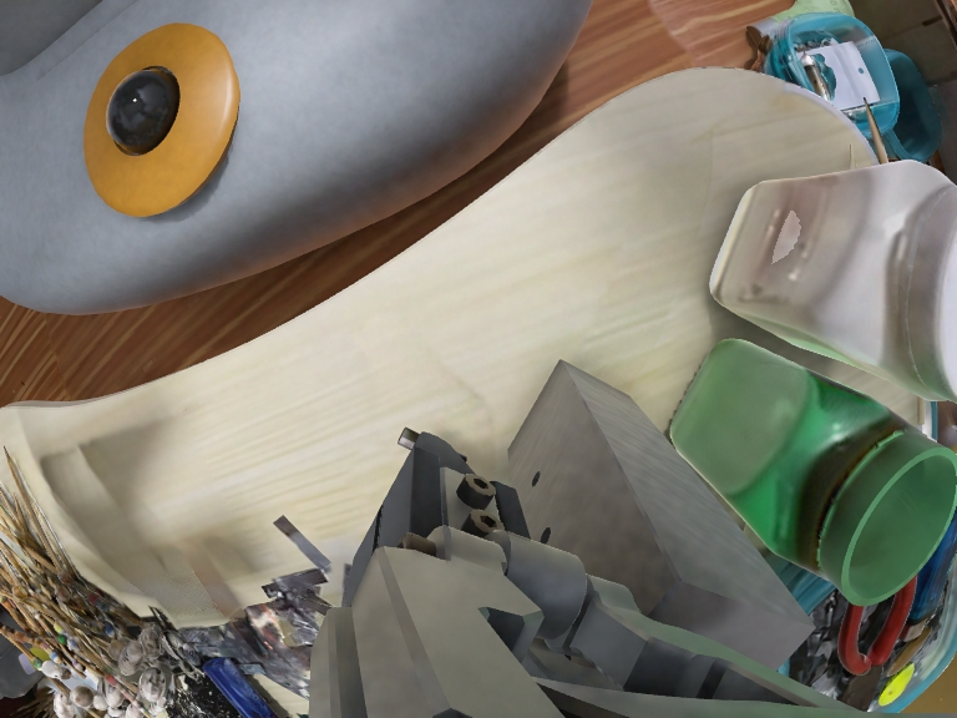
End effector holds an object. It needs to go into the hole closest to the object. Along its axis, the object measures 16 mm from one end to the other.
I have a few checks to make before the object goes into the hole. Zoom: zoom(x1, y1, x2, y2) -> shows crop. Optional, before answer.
zoom(380, 380, 610, 610)
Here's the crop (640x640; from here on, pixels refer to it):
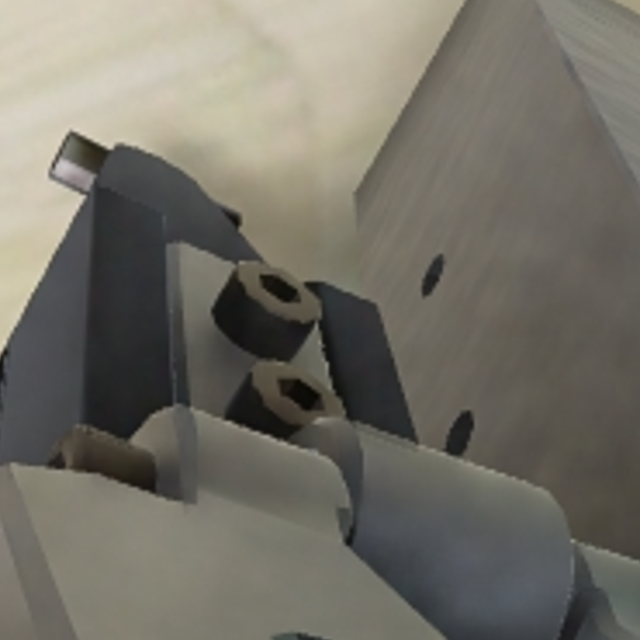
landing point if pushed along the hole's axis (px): (482, 355)
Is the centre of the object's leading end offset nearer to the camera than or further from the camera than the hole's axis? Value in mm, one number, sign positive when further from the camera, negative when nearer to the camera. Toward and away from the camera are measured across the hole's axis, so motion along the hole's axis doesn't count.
3.5
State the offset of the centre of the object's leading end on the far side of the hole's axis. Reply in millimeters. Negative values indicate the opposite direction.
3.5
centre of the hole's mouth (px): (458, 437)
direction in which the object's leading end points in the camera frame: [0.88, 0.46, 0.14]
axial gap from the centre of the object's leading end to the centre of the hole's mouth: 25.3 mm
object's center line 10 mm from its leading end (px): (126, 187)
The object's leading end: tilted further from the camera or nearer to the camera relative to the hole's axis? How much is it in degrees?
4° further
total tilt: 4°
